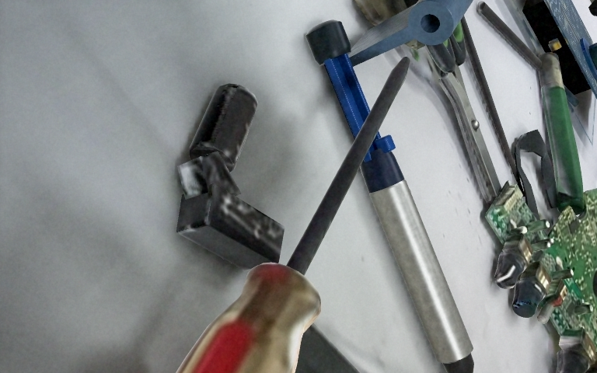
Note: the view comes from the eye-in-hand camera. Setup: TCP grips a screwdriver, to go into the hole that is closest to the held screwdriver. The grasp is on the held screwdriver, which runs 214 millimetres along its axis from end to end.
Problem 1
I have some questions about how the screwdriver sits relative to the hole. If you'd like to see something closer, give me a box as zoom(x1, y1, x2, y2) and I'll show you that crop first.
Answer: zoom(370, 10, 490, 130)
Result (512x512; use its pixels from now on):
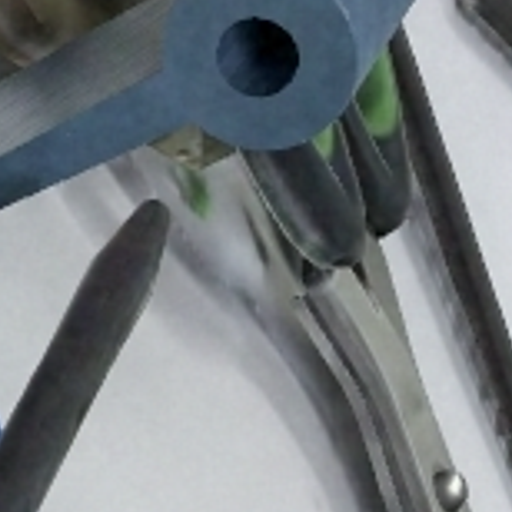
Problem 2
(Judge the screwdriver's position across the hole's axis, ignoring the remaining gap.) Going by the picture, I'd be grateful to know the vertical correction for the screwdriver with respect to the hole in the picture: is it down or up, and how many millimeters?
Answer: Up, 9.2 mm
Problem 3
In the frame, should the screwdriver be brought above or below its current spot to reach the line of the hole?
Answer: Above
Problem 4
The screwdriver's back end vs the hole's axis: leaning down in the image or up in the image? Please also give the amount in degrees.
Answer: 4° down
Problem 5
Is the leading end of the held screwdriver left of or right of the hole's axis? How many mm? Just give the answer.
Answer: 3.7 mm left
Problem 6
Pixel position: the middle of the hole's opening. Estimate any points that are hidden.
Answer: (257, 57)
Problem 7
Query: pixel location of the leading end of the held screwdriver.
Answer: (155, 213)
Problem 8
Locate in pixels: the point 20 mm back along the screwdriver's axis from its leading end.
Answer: (93, 323)
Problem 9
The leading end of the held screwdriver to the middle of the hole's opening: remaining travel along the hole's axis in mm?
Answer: 18.2 mm
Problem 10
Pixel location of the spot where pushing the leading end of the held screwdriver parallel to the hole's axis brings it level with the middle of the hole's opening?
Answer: (210, 137)
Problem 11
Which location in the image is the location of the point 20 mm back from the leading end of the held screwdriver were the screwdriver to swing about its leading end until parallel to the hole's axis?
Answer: (88, 306)
